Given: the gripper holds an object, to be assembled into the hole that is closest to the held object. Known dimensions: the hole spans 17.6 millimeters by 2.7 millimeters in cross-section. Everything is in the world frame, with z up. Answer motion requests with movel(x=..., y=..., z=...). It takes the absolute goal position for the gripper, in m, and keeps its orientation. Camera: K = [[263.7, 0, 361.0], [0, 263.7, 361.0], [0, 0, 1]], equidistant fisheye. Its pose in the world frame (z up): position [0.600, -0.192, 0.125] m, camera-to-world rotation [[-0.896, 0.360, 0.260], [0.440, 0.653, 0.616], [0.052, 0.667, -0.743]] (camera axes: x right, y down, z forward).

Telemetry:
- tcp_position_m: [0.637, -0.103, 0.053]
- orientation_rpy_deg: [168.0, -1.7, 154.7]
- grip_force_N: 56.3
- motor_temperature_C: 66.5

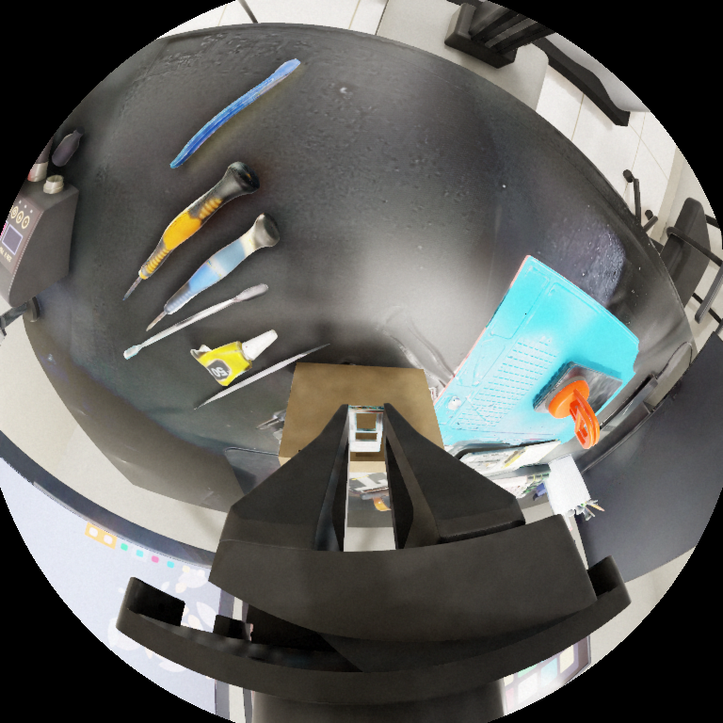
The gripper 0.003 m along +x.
movel(x=0.640, y=-0.103, z=0.053)
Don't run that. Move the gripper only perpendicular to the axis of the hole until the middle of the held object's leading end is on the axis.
movel(x=0.633, y=-0.100, z=0.049)
